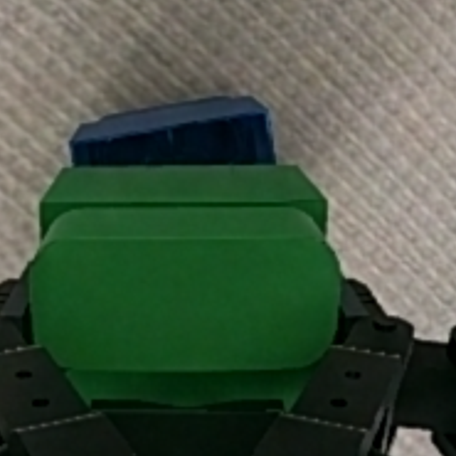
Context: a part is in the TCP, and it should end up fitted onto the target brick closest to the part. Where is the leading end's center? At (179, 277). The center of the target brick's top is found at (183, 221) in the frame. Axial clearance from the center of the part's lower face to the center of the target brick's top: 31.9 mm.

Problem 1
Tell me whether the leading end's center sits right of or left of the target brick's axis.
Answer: left

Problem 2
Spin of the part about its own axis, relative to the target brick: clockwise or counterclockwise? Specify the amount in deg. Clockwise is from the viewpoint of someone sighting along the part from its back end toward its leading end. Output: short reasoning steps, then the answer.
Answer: Across its leading end, its midline runs from (66, 276) to (292, 275)
Matched to the target brick, that would run from (68, 292) to (292, 259)
So it's rolled about 9° clockwise
Answer: 9° clockwise

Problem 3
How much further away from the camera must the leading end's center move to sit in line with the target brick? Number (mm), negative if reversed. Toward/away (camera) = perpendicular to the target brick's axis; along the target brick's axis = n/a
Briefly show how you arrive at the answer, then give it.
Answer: Leading end at (179, 277), target brick at (183, 221)
Gap along the axis ≈ 31.9 mm
Pushed straight on, it lands at (175, 240)
Its miss has a component of 17.9 px farther from the camera
Scale that way ≈ 3.01 px/mm
Offset = 17.9 / 3.01 = 5.9 mm
Answer: -5.9

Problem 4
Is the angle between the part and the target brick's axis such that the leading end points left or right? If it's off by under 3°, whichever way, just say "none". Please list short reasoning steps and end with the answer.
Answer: Leading end at (179, 277)
50 mm back along its center line: (183, 362)
If it were straight, that would be at (189, 362)
The difference has a component of 5.5 px left
At about 4.8 px/mm, that's 5.5 / 4.8 = 1.1 mm
Its back end leans asin(1.1 / 50) = 1° that way, so its leading end points right
Answer: none
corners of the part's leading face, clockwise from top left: (61, 166), (297, 164), (285, 374), (70, 375)
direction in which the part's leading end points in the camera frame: [0.11, -0.19, 0.98]
